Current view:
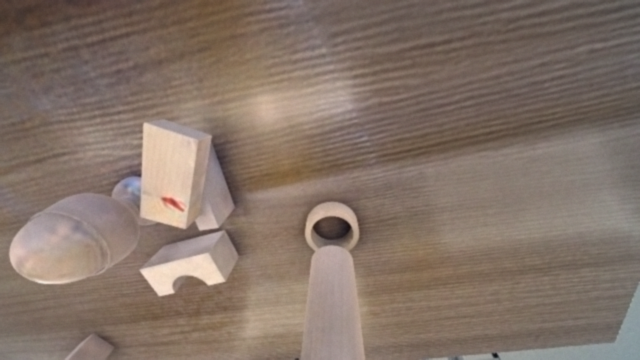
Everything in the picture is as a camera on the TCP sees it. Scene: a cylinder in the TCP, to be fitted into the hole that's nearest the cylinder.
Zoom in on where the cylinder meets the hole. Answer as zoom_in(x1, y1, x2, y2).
zoom_in(260, 160, 460, 360)
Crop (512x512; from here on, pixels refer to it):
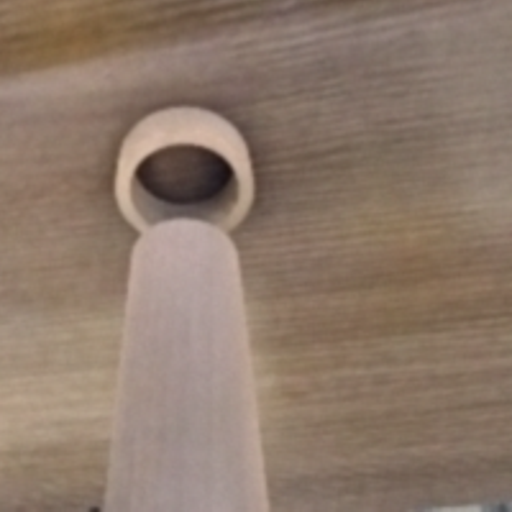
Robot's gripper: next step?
Shift the cylinder 13.5 mm toward the viewer. Then guide it straight in.
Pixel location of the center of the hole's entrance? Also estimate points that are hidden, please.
(184, 190)
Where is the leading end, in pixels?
(184, 261)
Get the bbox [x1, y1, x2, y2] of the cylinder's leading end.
[132, 218, 237, 300]
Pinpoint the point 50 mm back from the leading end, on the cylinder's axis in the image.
(185, 436)
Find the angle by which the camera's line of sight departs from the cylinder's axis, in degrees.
43°
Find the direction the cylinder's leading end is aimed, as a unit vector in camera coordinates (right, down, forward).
[0.05, -0.40, 0.92]
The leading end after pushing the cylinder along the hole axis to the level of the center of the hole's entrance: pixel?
(184, 227)
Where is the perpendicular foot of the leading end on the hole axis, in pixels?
(184, 222)
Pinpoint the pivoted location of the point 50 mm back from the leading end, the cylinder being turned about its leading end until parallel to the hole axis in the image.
(187, 433)
